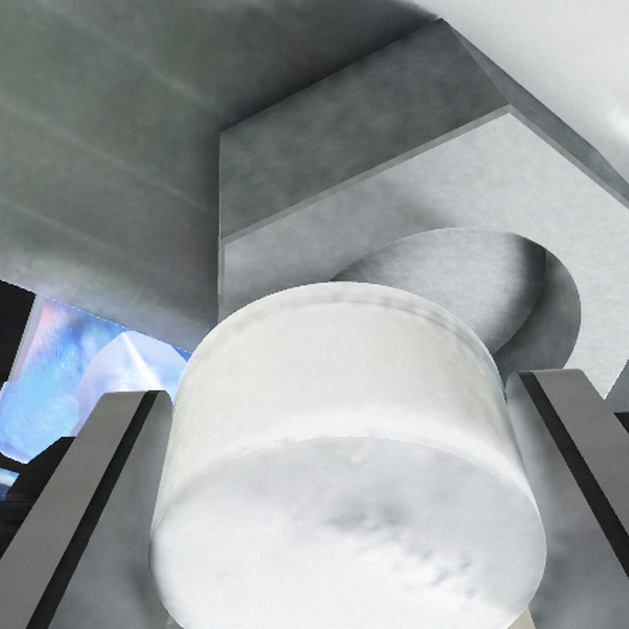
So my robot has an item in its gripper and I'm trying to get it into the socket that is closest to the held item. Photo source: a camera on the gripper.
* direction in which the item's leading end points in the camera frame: [0.04, -0.62, 0.78]
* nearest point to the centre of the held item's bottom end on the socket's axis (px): (457, 429)
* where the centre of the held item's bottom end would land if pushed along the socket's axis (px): (323, 349)
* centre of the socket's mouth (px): (432, 355)
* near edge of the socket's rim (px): (410, 234)
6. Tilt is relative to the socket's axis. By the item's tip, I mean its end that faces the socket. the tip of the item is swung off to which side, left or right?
right
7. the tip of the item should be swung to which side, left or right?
left
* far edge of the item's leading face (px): (369, 528)
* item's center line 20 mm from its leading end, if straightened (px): (360, 566)
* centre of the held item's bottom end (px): (336, 424)
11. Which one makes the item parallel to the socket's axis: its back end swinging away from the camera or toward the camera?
away
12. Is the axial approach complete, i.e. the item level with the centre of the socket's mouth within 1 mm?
no
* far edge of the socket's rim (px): (447, 443)
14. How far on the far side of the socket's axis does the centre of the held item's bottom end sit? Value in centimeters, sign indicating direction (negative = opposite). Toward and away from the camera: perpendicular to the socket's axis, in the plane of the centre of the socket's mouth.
-0.66
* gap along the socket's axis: 1.44 cm
